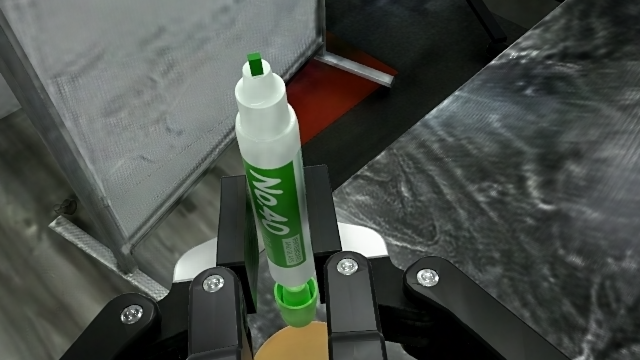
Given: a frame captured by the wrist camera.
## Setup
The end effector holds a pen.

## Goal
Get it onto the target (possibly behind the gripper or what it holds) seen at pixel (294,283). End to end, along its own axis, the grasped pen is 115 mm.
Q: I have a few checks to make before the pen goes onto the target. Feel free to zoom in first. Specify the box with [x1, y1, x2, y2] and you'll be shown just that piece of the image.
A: [240, 200, 350, 310]
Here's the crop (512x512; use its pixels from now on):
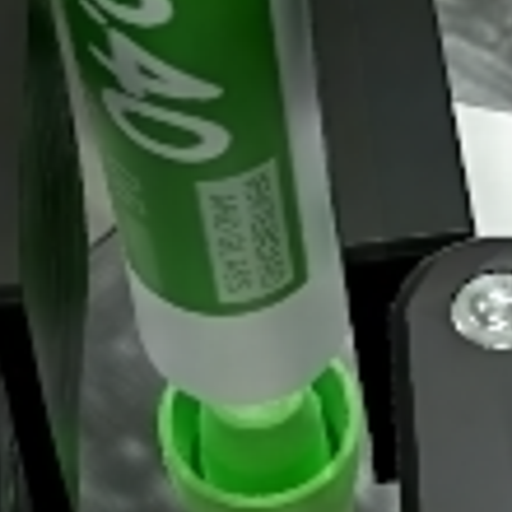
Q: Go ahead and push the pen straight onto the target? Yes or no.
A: No. Tilt the pen's top 5° farther from the camera, pivoting on its bottom. Then slide it straight on.
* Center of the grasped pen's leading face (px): [244, 309]
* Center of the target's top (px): [255, 386]
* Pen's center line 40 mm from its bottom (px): [203, 82]
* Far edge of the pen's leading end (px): [232, 213]
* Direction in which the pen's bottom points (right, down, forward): [0.03, 0.54, 0.84]
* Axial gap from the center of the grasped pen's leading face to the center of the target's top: 15.1 mm
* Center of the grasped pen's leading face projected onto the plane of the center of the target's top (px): [255, 393]
